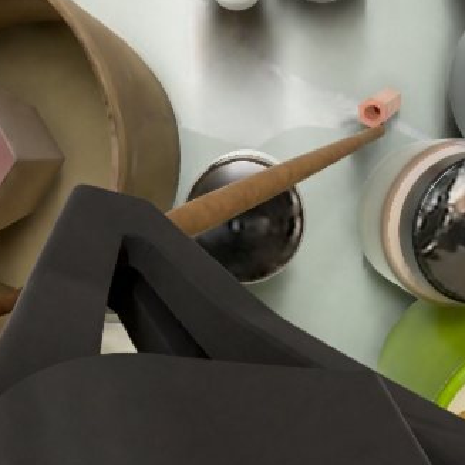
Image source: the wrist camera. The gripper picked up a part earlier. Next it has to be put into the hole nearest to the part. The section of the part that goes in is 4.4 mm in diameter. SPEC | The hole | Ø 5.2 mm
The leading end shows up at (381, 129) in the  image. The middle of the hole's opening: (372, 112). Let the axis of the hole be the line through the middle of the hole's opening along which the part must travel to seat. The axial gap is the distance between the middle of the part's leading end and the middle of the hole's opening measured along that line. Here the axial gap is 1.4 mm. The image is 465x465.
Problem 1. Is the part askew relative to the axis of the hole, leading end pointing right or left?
Right

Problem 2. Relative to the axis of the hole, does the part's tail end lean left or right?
Left

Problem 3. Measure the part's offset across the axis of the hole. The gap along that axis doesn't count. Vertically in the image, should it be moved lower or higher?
Higher

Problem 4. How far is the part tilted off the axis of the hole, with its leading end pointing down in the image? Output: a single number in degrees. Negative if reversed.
-1
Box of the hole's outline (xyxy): [364, 104, 380, 120]
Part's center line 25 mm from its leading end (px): (355, 142)
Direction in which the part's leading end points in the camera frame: [0.38, -0.14, 0.92]
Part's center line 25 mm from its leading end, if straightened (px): (368, 142)
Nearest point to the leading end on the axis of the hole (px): (371, 113)
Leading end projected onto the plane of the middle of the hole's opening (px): (382, 129)
